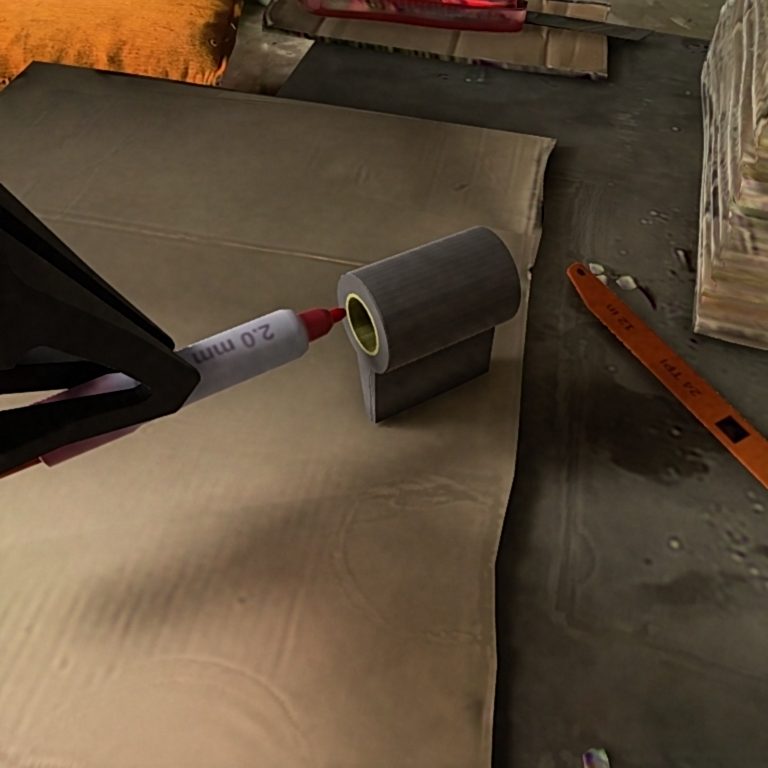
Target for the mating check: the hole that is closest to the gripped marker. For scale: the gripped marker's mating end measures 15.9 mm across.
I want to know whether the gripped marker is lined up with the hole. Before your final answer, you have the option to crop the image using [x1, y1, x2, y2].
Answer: [200, 200, 440, 440]
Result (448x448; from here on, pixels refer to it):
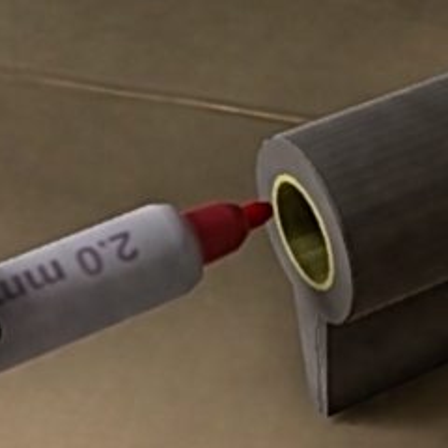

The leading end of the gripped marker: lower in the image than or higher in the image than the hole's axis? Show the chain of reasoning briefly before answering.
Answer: Leading end at (273, 207), hole at (302, 233)
Gap along the axis ≈ 1.6 mm
Pushed straight in, it lands at (281, 204)
Its miss has a component of 34.4 px up in the image
Scale that way ≈ 5.96 px/mm
Offset = 34.4 / 5.96 = 5.8 mm
Answer: higher

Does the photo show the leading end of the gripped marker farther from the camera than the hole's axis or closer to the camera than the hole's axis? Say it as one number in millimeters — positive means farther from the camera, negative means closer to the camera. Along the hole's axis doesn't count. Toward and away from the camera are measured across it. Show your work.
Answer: Leading end at (273, 207), hole at (302, 233)
Gap along the axis ≈ 1.6 mm
Pushed straight in, it lands at (281, 204)
Its miss has a component of 8.9 px farther from the camera
Scale that way ≈ 2.05 px/mm
Offset = 8.9 / 2.05 = 4.3 mm
Answer: +4.3

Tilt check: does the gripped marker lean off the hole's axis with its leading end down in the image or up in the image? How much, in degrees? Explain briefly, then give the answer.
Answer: Leading end at (273, 207)
30 mm back along its center line: (111, 273)
If it were straight, that would be at (110, 269)
The difference has a component of 4.0 px down in the image
At about 6.21 px/mm, that's 4.0 / 6.21 = 0.6 mm
Its rear end leans asin(0.6 / 30) = 1° that way, so its leading end points up in the image
Answer: up, 1°

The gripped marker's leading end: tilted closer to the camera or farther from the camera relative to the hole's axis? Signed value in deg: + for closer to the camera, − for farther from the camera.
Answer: +1
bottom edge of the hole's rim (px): (322, 284)
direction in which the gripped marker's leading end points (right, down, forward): [0.86, -0.39, 0.34]
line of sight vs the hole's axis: 70°
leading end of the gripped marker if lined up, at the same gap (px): (294, 236)
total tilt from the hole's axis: 1°
